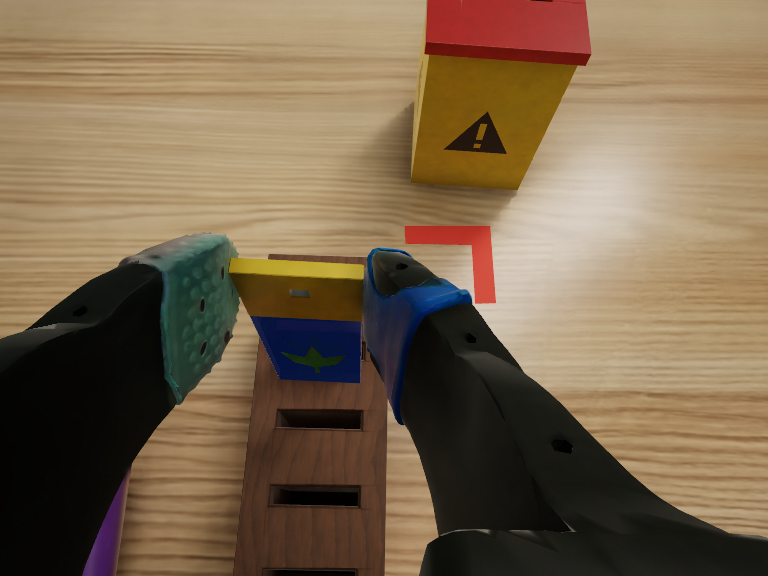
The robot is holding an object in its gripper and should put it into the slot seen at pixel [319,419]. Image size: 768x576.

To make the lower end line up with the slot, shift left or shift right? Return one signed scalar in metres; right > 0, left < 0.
-0.0010
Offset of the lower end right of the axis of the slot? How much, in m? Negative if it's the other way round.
+0.0010
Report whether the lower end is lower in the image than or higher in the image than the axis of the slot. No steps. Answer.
Higher
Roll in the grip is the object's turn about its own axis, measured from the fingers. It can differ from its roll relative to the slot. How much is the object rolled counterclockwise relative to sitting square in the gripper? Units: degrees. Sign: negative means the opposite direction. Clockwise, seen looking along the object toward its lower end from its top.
-1
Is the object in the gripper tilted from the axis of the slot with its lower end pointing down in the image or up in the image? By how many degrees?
Down, 3 deg
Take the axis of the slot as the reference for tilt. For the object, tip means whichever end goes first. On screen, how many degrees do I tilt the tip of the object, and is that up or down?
3°, up
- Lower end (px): [320, 376]
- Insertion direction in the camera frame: [-0.04, 0.38, 0.93]
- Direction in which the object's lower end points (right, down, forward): [-0.04, 0.42, 0.90]
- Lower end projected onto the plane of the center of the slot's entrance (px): [323, 386]
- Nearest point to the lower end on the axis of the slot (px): [315, 412]
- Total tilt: 3 deg
